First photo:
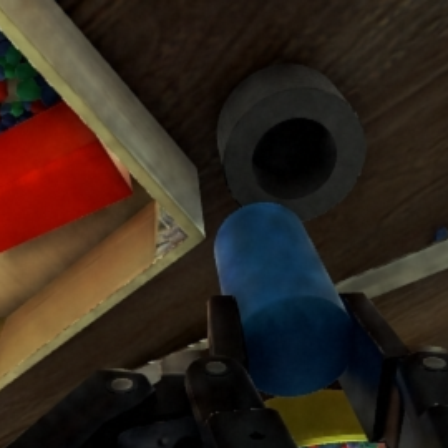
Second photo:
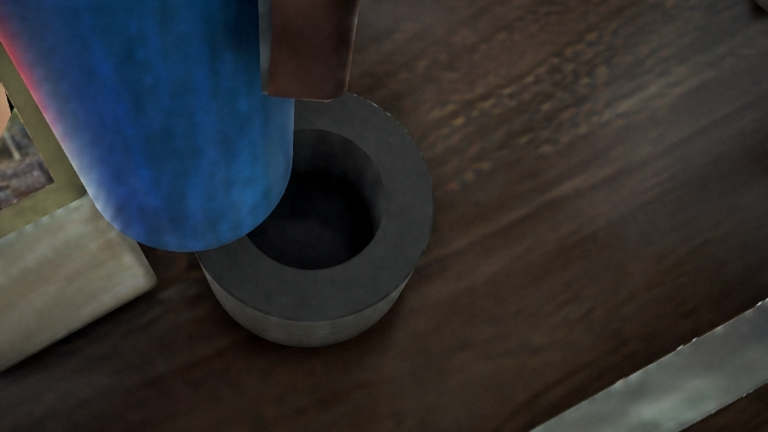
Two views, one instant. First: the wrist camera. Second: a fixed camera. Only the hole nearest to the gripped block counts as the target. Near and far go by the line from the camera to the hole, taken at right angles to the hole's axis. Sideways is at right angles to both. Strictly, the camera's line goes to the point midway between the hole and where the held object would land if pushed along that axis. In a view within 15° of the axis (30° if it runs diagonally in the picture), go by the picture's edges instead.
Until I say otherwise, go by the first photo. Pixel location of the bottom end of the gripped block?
[259, 245]
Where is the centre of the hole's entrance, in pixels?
[294, 160]
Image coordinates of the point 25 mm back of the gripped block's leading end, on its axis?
[271, 281]
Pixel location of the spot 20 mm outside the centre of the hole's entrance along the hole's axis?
[304, 182]
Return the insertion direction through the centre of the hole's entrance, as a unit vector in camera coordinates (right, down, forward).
[0.04, -0.58, 0.81]
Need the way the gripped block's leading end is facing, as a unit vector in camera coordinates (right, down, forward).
[0.03, -0.53, 0.85]
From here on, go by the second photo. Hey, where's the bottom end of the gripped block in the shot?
[190, 157]
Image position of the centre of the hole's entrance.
[311, 197]
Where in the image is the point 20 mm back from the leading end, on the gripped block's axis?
[172, 83]
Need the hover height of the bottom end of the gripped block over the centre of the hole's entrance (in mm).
41.6 mm
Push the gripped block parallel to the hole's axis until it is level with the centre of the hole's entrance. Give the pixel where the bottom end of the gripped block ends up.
[218, 239]
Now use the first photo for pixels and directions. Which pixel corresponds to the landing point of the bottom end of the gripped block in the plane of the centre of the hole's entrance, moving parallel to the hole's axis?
[245, 191]
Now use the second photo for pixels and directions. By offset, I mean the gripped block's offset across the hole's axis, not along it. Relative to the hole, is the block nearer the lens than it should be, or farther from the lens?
Nearer
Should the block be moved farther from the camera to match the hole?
Yes
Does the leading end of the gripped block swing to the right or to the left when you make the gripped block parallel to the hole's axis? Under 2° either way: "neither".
neither
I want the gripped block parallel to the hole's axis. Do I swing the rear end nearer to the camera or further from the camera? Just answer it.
nearer
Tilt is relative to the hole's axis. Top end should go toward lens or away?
toward
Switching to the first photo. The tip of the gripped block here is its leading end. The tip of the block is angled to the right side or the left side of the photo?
It is angled to the left side.
